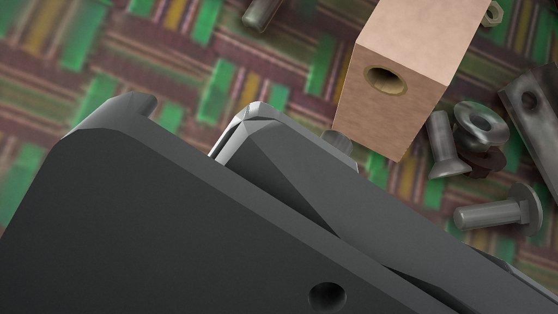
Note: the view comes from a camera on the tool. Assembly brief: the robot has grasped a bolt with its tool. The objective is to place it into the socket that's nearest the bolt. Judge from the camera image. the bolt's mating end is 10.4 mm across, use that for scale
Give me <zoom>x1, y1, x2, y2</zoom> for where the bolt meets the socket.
<zoom>270, 0, 470, 200</zoom>
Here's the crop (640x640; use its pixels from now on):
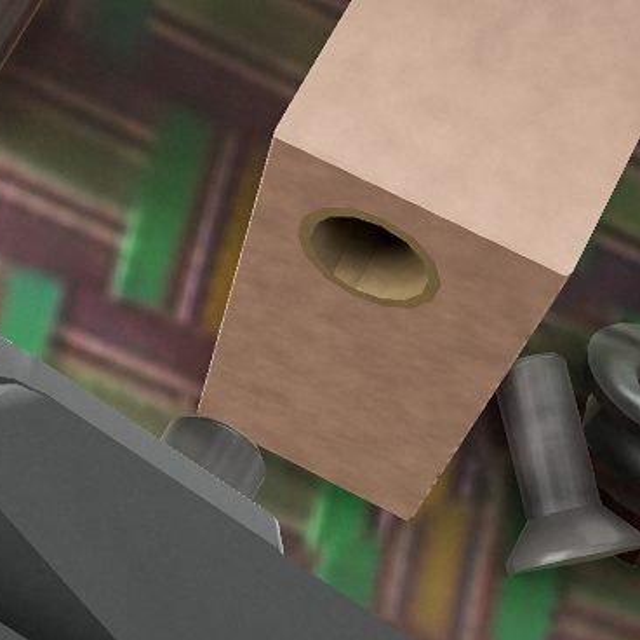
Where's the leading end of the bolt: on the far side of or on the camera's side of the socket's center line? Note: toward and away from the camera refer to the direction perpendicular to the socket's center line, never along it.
Camera's side
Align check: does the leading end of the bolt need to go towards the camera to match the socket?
No
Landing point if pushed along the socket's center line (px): (353, 206)
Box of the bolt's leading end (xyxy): [174, 407, 271, 472]
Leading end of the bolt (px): (222, 440)
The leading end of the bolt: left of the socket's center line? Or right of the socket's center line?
Left
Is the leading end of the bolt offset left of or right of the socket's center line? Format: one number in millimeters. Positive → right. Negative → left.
-4
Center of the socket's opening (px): (368, 258)
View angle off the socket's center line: 58.7°
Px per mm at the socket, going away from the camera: 5.1
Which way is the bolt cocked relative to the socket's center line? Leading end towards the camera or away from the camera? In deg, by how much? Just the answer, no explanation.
0.5° towards
